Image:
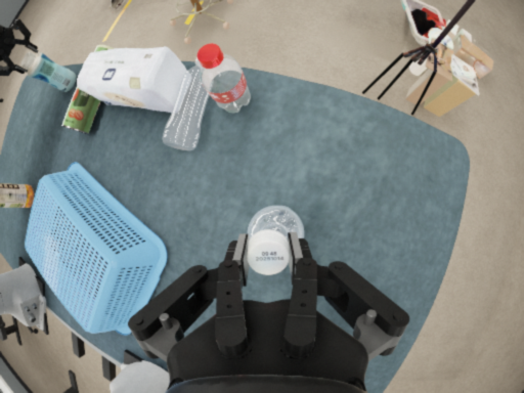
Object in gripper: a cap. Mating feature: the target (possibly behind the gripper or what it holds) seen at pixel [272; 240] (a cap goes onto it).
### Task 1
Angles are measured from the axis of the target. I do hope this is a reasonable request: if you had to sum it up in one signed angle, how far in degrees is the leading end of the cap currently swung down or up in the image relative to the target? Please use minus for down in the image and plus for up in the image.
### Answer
+21°
